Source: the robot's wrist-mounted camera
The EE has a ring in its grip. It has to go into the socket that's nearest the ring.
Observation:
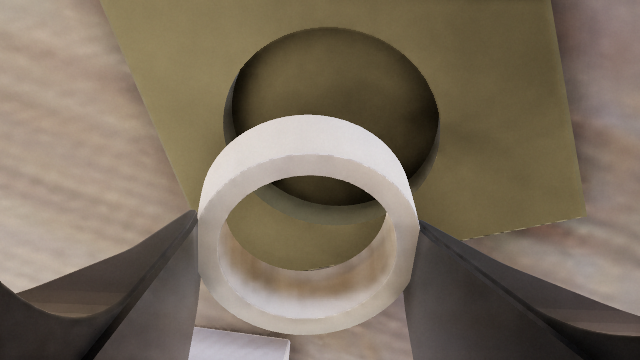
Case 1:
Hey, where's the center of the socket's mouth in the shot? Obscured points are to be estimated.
(330, 132)

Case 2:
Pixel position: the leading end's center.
(306, 206)

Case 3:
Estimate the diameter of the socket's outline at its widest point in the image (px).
217

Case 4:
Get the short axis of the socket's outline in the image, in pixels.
196

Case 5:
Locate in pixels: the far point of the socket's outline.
(308, 222)

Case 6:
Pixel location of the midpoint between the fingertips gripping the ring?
(299, 231)

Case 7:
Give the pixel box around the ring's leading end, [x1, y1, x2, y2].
[201, 113, 409, 286]

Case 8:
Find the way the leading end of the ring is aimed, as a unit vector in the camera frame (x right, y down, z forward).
[-0.04, -0.52, 0.85]

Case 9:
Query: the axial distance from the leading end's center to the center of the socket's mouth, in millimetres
16.5

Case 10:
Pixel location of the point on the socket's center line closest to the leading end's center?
(322, 167)

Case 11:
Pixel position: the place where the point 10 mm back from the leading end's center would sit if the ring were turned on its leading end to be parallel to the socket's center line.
(299, 232)

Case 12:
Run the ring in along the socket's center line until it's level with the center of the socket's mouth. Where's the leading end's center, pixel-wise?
(315, 169)

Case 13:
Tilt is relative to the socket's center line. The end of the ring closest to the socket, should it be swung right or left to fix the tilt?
It should be swung right.

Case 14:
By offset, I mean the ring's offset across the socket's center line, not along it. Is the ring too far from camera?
Yes

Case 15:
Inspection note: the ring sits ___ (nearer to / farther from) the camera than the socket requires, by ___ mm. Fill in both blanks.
Farther from, 9.4 mm

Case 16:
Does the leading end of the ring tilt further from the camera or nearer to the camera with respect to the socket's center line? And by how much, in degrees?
2 deg nearer
